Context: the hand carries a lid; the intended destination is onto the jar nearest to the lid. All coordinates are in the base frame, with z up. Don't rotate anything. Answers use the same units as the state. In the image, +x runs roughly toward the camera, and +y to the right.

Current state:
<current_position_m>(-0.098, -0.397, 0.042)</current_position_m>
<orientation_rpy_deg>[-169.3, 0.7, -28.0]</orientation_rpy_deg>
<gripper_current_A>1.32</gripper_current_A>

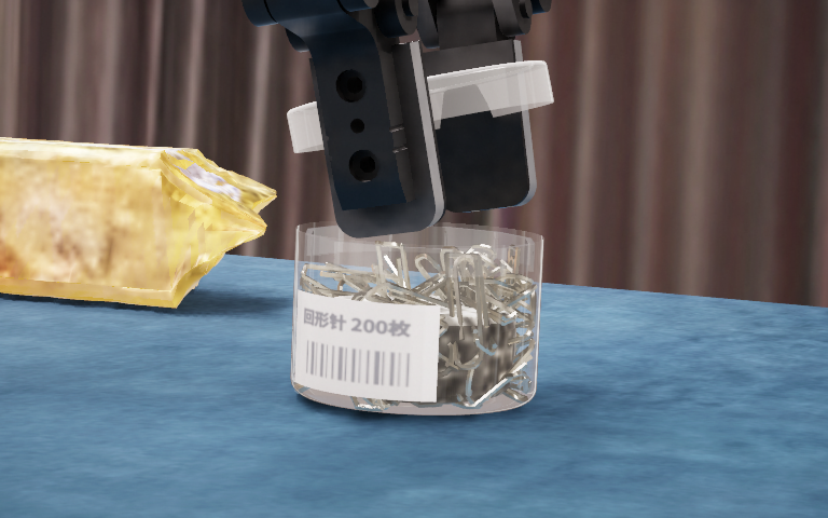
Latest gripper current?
1.32 A
